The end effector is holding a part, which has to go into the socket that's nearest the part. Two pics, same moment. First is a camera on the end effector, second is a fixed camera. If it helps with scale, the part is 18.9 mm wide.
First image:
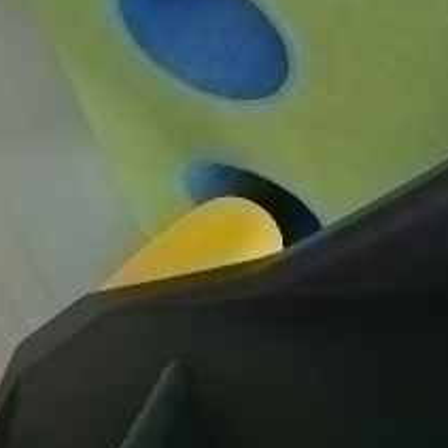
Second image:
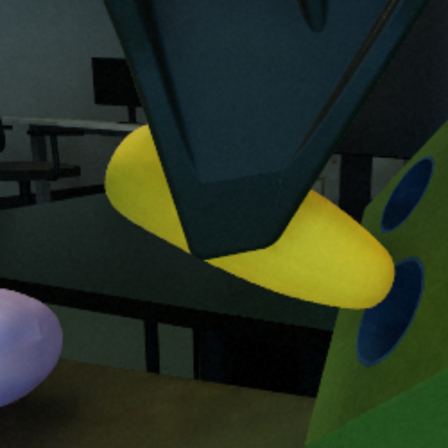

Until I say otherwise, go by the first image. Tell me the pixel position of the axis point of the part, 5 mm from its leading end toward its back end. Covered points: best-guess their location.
(235, 241)
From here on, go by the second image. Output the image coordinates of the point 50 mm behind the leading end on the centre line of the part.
(120, 156)
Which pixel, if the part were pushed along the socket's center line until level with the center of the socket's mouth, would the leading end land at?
(395, 291)
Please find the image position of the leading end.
(389, 287)
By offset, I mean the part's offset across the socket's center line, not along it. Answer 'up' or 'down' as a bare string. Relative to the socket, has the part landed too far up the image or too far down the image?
up
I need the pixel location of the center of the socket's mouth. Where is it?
(388, 308)
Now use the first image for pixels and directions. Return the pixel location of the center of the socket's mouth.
(254, 212)
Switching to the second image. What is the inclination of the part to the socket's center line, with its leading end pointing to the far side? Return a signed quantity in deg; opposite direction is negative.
-7
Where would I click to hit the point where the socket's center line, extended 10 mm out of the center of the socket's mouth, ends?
(342, 284)
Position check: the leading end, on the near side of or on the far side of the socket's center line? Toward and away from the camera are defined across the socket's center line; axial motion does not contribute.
Far side
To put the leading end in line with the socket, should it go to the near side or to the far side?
Near side
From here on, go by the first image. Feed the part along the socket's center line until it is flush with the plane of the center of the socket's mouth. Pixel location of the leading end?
(262, 202)
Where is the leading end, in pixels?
(257, 212)
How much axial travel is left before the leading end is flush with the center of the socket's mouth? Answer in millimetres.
1.5 mm
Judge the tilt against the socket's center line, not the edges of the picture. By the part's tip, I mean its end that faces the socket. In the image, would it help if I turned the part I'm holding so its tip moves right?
No
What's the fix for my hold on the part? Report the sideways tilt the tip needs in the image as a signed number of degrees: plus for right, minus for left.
-7°
